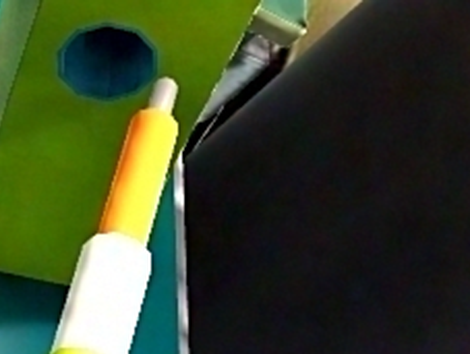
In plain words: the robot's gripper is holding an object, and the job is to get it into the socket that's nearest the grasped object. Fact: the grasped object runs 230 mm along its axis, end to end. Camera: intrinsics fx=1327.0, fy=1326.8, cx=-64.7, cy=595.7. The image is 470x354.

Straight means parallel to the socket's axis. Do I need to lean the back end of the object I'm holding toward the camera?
No.

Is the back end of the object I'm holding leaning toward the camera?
Yes.

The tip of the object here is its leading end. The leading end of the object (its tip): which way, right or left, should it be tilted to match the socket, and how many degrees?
Left, 9°

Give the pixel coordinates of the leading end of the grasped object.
x=166, y=85

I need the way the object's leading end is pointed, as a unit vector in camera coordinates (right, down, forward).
[0.28, -0.88, 0.39]

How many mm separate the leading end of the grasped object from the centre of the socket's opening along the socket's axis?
3 mm

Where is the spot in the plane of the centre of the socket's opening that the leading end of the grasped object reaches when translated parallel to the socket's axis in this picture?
x=167, y=66
